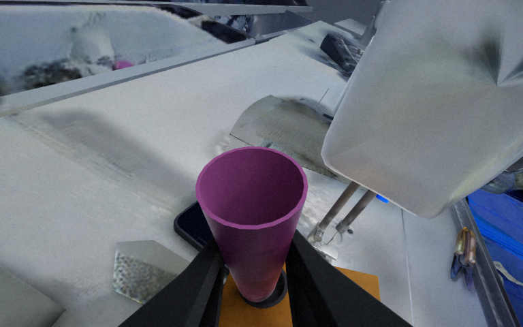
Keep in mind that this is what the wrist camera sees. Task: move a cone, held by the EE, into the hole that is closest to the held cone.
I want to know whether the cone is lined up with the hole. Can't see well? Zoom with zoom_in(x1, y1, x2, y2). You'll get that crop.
zoom_in(180, 127, 380, 327)
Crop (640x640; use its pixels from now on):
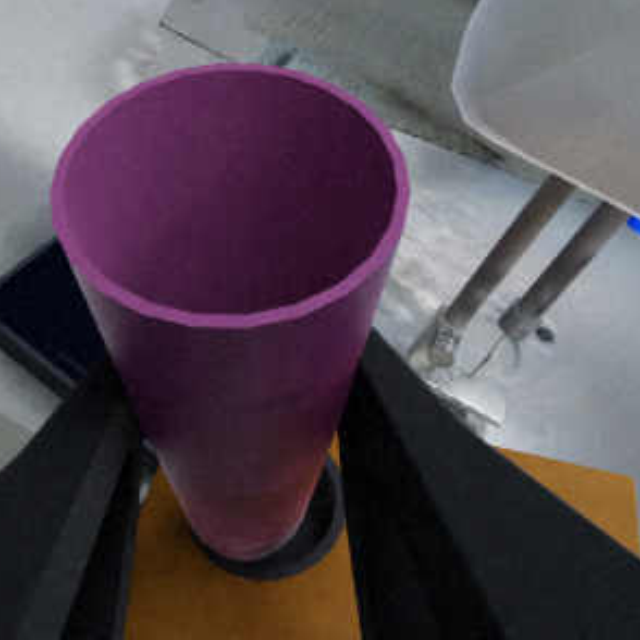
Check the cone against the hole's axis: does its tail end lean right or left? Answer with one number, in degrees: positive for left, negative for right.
-1
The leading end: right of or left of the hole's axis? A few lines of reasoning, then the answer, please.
Leading end at (246, 508), hole at (266, 496)
Gap along the axis ≈ 4.5 mm
Pushed straight in, it lands at (247, 522)
Its miss has a component of 20.3 px left
Scale that way ≈ 5.56 px/mm
Offset = 20.3 / 5.56 = 3.7 mm
Answer: left
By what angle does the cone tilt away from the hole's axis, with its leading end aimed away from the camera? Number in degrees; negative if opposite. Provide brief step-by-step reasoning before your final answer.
If it were straight, the cone would be seen about 30° from end-on
It's seen about 21° from end-on
Its tail end leans 30 - 21 = 9° closer to the camera, so its leading end points farther from the camera
Answer: +9
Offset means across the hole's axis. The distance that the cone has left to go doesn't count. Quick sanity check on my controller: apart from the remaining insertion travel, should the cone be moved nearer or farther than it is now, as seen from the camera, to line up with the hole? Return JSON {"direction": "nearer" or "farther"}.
{"direction": "farther"}
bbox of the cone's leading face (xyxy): [195, 457, 297, 563]
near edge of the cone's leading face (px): (249, 563)
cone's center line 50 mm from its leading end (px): (241, 355)
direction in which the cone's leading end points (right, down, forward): [0.00, 0.74, 0.68]
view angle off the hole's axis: 31°
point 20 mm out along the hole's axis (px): (262, 429)
